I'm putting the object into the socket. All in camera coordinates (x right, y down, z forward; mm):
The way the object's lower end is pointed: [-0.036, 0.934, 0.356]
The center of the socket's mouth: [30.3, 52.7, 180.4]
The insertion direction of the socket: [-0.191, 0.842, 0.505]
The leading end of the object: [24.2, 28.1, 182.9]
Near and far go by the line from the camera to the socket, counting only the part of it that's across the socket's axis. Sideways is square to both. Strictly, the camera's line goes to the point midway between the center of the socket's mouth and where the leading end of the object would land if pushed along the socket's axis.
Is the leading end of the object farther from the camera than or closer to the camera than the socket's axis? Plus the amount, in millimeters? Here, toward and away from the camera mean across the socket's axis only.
farther, 10.5 mm
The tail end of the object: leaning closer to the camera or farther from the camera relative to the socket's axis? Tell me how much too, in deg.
farther, 6°
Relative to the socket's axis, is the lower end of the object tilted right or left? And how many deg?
right, 12°
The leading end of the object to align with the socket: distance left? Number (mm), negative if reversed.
-14.3
